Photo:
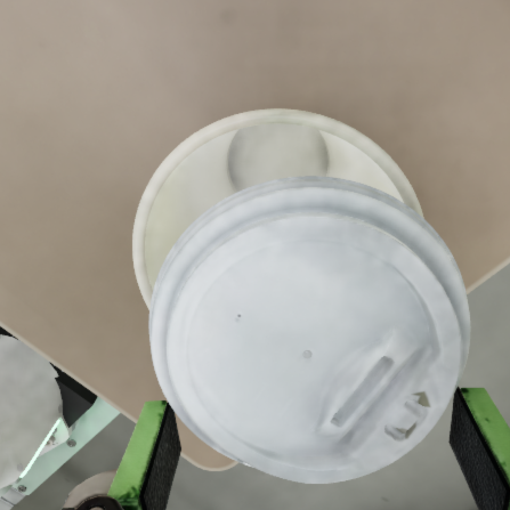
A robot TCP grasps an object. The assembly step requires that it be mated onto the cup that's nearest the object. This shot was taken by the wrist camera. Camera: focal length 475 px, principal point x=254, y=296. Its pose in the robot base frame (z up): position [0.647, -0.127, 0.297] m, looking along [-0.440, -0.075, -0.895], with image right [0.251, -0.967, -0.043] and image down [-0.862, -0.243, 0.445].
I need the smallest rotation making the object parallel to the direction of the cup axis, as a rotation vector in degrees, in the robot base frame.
[2, -5, 0]
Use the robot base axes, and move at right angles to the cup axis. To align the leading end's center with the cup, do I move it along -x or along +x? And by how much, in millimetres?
+x, 14.2 mm
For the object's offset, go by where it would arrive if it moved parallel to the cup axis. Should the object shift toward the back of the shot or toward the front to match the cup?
Toward the front
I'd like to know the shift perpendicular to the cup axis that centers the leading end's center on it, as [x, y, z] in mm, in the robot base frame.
[14.2, 12.3, 0.0]
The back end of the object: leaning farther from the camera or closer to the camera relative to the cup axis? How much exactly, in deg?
Closer, 5°
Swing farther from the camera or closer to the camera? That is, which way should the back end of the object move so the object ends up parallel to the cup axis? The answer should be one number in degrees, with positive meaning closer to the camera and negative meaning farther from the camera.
-5
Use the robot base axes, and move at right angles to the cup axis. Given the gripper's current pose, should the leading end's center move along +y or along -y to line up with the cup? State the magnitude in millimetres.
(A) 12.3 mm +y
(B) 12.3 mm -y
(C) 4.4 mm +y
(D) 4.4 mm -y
A
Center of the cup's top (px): x=278, y=267
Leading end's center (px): x=305, y=337
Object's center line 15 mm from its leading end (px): x=307, y=362
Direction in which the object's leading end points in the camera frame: [0.05, -0.36, 0.93]
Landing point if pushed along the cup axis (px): x=303, y=316
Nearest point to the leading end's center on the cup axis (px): x=278, y=285
